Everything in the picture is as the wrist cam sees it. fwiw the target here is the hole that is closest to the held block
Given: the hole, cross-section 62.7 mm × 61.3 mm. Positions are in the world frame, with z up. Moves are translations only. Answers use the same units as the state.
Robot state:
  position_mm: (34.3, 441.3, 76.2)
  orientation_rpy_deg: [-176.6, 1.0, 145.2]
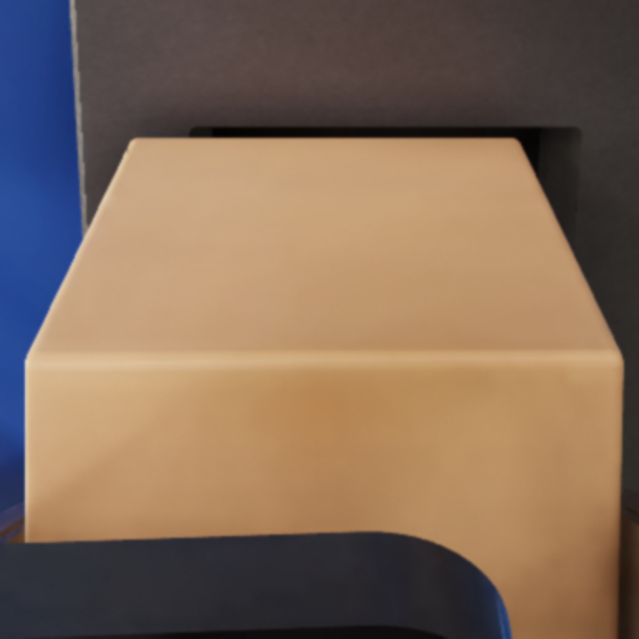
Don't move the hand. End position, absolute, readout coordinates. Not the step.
(34.3, 441.3, 76.2)
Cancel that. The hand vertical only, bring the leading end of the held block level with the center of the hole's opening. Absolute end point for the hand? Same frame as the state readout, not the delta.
(34.3, 441.3, 65.2)
